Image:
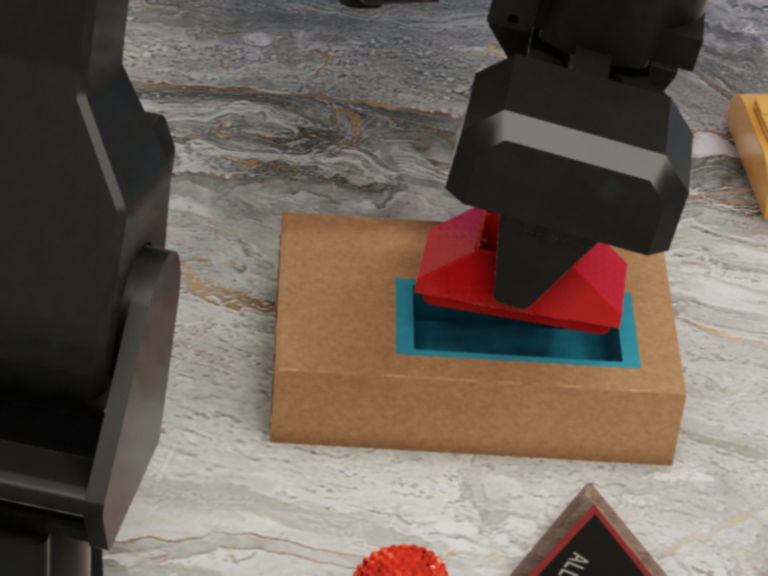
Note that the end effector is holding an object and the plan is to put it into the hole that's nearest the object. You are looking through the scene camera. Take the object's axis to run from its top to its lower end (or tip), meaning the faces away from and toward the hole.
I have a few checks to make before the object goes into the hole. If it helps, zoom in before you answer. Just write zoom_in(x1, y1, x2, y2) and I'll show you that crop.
zoom_in(240, 30, 680, 470)
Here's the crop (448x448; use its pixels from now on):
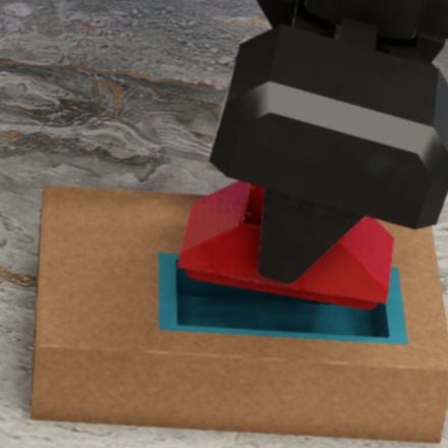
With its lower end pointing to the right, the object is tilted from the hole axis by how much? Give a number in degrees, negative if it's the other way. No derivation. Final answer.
-1
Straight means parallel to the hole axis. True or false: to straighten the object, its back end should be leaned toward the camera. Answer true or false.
true
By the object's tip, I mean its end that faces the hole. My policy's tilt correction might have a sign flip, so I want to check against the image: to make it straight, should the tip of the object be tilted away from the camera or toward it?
The tip should be tilted away from the camera.
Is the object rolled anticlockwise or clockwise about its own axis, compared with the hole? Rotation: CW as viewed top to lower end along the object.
clockwise
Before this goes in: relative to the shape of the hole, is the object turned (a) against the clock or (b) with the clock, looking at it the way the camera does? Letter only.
b
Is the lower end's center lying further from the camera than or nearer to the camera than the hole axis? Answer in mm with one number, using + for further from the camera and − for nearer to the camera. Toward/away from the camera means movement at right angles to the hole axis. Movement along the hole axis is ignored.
0
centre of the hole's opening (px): [281, 297]
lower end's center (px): [283, 273]
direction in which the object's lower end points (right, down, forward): [-0.12, 0.84, 0.53]
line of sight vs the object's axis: 58°
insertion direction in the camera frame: [-0.08, 0.79, 0.60]
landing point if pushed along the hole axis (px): [280, 298]
